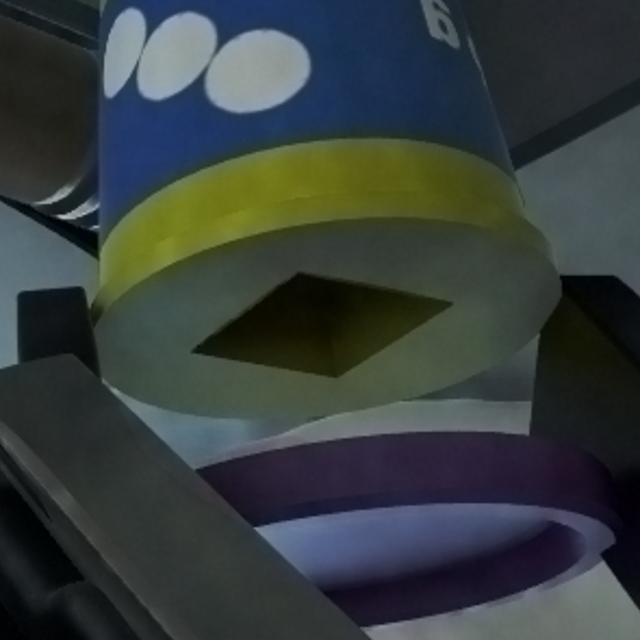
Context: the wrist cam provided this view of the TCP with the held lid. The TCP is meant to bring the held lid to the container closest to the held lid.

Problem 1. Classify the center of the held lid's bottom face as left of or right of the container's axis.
Left
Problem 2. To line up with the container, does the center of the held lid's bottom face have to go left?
No
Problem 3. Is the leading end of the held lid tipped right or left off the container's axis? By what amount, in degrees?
1° left
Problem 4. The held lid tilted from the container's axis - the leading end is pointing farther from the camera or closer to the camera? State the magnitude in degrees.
2° closer
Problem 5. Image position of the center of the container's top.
(319, 331)
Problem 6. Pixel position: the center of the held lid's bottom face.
(335, 520)
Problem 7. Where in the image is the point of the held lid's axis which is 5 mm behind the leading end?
(343, 570)
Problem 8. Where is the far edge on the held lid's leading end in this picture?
(345, 581)
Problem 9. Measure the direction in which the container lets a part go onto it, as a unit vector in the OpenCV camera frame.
[-0.03, -0.89, 0.45]
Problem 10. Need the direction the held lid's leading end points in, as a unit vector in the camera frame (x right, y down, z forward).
[-0.07, -0.91, 0.41]
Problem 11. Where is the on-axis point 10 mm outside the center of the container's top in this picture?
(332, 421)
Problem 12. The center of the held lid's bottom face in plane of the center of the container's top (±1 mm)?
No
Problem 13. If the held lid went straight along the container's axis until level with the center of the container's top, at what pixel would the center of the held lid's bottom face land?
(309, 335)
